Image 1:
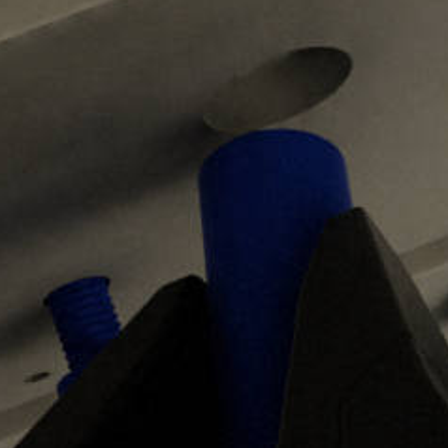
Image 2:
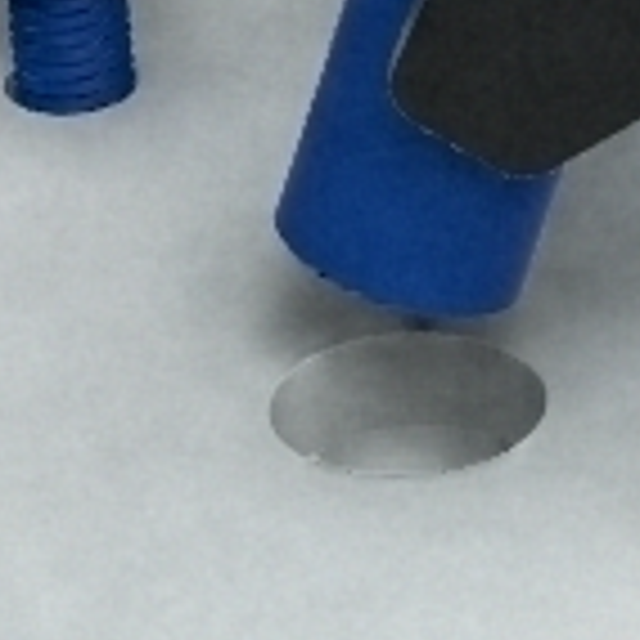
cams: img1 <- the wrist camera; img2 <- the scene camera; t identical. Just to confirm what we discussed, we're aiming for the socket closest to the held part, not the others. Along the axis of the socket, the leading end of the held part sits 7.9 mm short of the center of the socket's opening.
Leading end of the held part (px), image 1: (271, 172)
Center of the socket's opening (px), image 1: (278, 91)
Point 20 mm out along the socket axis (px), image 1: (345, 252)
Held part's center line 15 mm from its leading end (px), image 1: (286, 288)
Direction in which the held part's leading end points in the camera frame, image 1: [-0.12, -0.78, 0.62]
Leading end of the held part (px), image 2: (396, 258)
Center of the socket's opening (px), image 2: (407, 402)
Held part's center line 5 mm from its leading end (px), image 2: (419, 189)
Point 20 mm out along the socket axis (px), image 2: (390, 124)
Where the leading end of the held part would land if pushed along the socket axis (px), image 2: (403, 366)
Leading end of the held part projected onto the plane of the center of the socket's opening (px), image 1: (246, 111)
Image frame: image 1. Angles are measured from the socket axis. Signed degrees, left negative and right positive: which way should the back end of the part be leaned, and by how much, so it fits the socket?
+11°
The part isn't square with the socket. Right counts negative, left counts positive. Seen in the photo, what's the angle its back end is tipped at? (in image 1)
11°
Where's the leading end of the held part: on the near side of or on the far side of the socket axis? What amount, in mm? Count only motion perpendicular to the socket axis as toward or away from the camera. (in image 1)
1.7 mm to the far side
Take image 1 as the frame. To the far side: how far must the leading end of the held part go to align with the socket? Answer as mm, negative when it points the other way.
-1.7
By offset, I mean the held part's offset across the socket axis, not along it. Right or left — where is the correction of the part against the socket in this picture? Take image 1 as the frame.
Right
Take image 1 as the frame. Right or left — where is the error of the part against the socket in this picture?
Left
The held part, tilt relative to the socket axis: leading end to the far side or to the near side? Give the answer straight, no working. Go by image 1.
Far side
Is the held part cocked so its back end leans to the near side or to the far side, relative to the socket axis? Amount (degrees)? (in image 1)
17° to the near side
